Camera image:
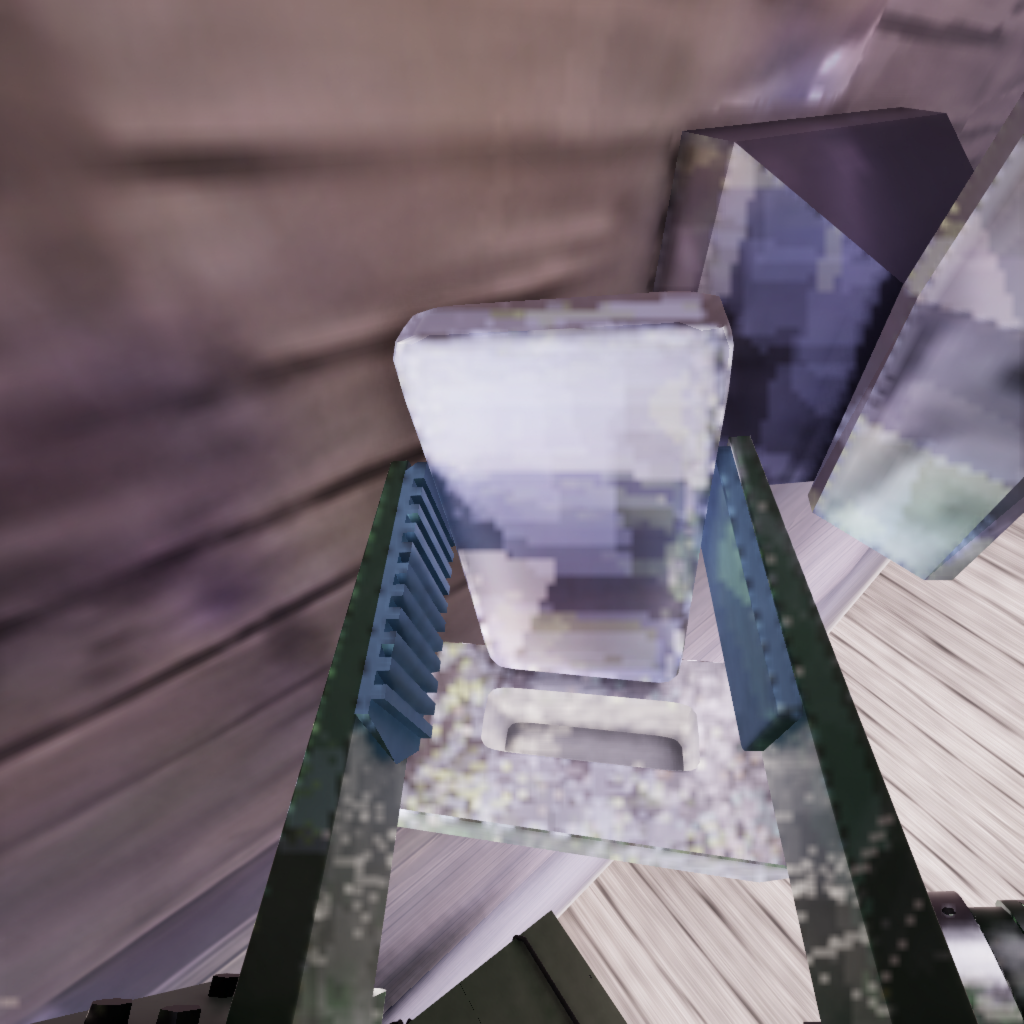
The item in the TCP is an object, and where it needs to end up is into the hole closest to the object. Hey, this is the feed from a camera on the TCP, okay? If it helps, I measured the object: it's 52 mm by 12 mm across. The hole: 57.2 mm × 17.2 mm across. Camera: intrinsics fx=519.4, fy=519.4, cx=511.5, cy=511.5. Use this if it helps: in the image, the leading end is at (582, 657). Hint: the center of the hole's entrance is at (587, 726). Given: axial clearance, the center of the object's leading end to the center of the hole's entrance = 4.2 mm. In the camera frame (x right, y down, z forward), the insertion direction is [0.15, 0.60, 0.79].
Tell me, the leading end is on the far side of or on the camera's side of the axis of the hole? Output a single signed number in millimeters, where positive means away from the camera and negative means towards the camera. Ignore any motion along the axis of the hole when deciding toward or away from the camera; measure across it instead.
17
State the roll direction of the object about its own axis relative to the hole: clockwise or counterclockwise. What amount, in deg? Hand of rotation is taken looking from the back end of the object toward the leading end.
1° clockwise
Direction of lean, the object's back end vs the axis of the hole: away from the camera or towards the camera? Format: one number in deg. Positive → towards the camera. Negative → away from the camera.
-8
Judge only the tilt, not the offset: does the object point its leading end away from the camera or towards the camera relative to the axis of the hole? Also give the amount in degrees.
8° towards
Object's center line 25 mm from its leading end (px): (577, 606)
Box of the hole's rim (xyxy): [478, 685, 701, 774]
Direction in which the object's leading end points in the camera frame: [0.14, 0.71, 0.69]
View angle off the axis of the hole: 15°
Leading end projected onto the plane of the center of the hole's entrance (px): (583, 663)
